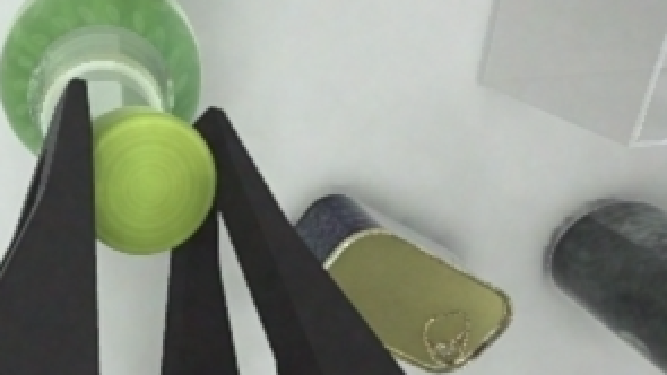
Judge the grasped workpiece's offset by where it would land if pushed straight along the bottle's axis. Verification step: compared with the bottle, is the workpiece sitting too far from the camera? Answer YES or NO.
YES
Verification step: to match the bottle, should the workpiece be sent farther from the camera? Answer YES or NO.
NO
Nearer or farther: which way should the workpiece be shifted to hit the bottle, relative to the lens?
Nearer
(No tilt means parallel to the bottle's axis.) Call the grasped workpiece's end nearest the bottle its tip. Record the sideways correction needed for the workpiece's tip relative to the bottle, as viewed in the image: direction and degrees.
Right, 13°
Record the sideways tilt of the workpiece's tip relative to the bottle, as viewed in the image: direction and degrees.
Left, 13°
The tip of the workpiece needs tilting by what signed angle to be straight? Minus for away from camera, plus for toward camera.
+10°
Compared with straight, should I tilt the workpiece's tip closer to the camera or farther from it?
Closer to the camera.
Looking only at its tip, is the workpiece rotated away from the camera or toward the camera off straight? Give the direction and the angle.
Away from the camera, 10°
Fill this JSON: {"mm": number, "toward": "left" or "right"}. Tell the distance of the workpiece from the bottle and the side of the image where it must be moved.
{"mm": 5, "toward": "left"}
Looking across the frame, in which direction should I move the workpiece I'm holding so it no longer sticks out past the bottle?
To the left.
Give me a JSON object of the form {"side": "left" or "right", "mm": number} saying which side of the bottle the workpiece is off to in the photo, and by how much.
{"side": "right", "mm": 5}
